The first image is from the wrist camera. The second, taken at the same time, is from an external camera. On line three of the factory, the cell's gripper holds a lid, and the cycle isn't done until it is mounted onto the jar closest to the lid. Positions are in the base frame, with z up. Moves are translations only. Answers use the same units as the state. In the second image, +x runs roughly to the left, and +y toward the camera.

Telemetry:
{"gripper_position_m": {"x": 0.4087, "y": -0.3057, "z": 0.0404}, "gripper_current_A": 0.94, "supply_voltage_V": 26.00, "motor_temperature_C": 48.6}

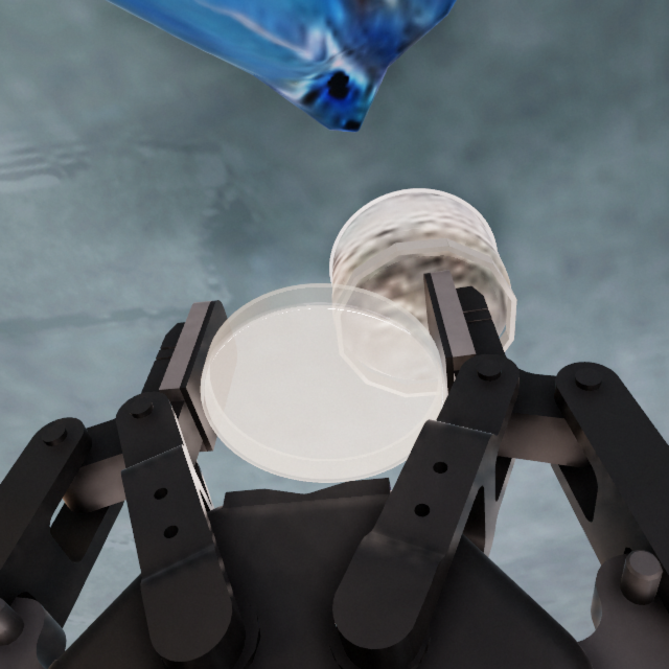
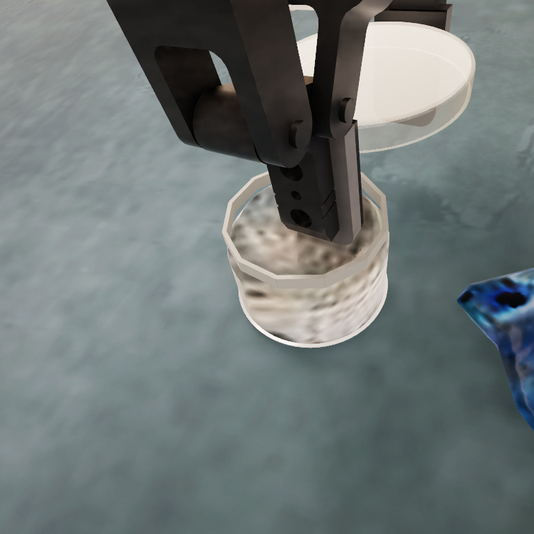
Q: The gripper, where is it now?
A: {"x": 0.4087, "y": -0.3057, "z": 0.0404}
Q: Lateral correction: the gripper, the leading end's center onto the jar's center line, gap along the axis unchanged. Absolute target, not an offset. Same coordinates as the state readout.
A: {"x": 0.4302, "y": -0.2869, "z": 0.0404}
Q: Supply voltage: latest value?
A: 26.00 V
